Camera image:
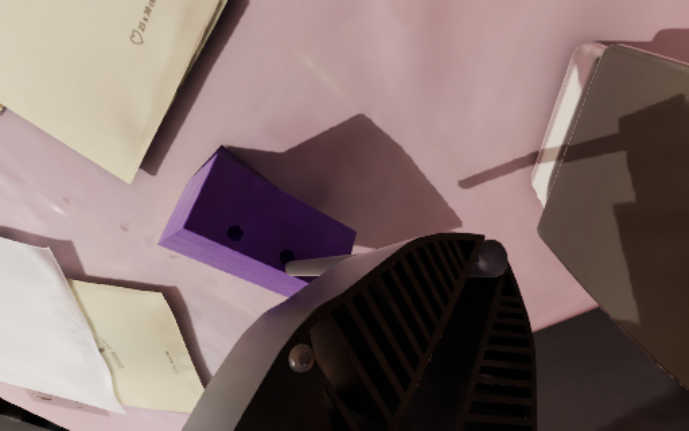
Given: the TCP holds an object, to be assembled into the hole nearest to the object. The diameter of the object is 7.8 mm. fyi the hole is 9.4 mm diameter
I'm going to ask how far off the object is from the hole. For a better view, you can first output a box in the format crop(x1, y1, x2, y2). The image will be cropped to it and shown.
crop(220, 200, 360, 340)
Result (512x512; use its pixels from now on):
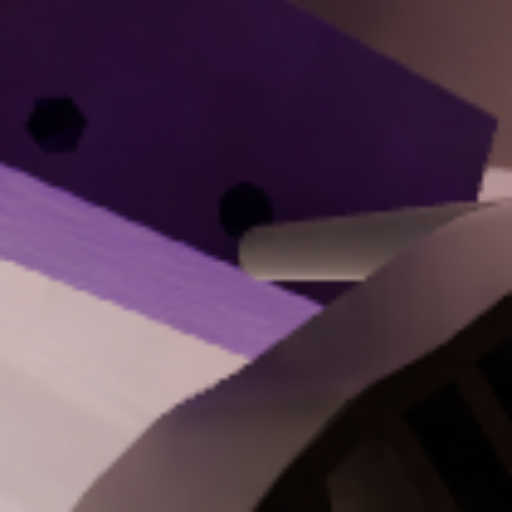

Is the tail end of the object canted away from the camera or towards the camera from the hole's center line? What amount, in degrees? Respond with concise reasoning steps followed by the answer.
If it were straight, the object would be seen about 29° from end-on
It's seen about 17° from end-on
Its tail end leans 29 - 17 = 12° towards the camera, so its leading end points away from the camera
Final answer: 12° towards

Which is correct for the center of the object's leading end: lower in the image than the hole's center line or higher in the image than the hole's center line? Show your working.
Leading end at x=262, y=252, hole at x=246, y=212
Gap along the axis ≈ 12.8 mm
Pushed straight in, it lands at x=221, y=260
Its miss has a component of 41.5 px down in the image
Scale that way ≈ 6.53 px/mm
Offset = 41.5 / 6.53 = 6.4 mm
Final answer: lower

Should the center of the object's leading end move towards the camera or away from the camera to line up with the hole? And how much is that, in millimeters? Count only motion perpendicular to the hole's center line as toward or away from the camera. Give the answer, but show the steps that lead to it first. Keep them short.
Leading end at x=262, y=252, hole at x=246, y=212
Gap along the axis ≈ 12.8 mm
Pushed straight in, it lands at x=221, y=260
Its miss has a component of 33.6 px towards the camera
Scale that way ≈ 5.76 px/mm
Offset = 33.6 / 5.76 = 5.8 mm
Final answer: 5.8 mm away

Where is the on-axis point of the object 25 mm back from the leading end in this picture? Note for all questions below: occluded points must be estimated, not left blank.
x=319, y=249

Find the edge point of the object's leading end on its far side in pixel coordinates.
x=288, y=247

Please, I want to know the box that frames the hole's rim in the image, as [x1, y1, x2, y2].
[219, 182, 273, 243]
